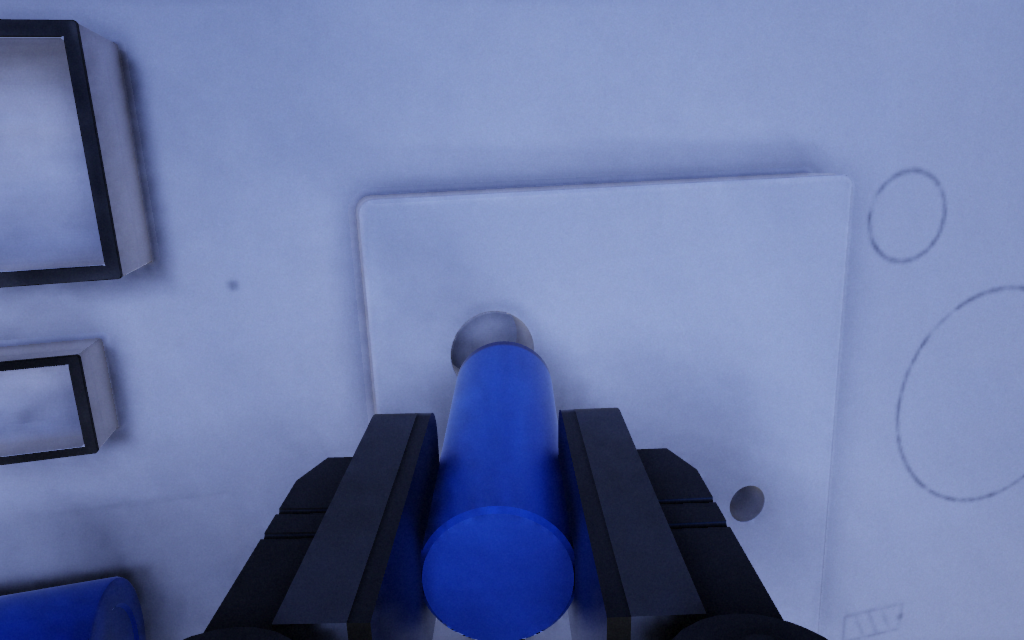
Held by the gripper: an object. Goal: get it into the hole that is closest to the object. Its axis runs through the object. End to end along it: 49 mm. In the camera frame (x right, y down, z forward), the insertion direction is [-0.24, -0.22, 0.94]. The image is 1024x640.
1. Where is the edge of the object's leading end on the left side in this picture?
[456, 384]
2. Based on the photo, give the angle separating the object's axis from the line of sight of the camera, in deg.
23
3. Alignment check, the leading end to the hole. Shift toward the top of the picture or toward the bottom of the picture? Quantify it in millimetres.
0.4 mm down
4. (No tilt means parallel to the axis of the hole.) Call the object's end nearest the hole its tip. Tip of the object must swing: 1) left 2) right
1
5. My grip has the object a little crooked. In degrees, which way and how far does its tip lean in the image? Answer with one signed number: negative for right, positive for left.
-14°
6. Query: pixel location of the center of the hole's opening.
[493, 353]
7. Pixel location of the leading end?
[504, 385]
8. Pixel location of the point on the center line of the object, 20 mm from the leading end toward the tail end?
[502, 440]
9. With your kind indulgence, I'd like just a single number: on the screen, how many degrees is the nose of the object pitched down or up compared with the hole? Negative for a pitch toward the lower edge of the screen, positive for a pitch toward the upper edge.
+4°
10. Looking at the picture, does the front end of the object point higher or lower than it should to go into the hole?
higher
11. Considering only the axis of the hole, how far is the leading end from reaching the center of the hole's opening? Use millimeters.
21.4 mm
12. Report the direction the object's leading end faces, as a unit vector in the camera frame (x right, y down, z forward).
[0.00, -0.29, 0.96]
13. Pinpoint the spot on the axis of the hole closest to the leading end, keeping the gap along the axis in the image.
[520, 386]
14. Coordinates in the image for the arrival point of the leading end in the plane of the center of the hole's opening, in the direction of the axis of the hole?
[478, 352]
